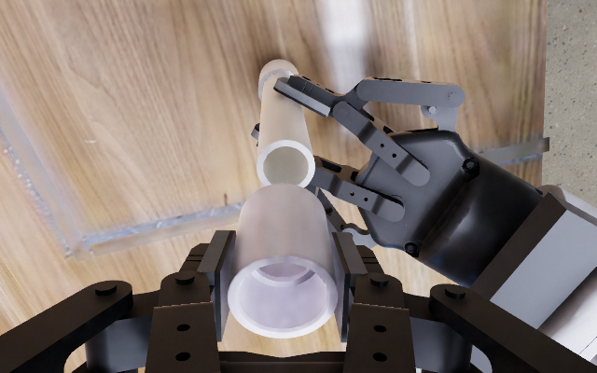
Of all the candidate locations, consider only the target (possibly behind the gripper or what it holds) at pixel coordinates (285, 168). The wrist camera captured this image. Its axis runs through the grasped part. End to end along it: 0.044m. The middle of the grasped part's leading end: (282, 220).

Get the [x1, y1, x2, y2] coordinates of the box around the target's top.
[256, 140, 314, 194]

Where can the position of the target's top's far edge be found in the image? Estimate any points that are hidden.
(286, 194)

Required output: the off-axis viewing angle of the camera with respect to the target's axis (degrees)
24

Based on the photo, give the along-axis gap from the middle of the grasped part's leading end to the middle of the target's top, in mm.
33.8

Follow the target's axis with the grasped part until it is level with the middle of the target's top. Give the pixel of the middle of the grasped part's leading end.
(281, 183)

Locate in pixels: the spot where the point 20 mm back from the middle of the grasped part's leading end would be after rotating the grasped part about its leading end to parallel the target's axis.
(284, 249)

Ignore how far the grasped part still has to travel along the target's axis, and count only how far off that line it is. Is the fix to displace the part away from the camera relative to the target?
No

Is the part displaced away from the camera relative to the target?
Yes

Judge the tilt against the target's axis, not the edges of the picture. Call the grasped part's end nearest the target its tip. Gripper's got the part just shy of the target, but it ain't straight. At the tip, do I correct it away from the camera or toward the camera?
Away

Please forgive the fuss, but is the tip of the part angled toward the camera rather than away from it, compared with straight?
Yes

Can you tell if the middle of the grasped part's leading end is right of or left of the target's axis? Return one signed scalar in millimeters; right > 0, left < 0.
-2.3

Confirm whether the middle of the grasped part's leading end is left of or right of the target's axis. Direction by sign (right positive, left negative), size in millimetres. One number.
-2.3
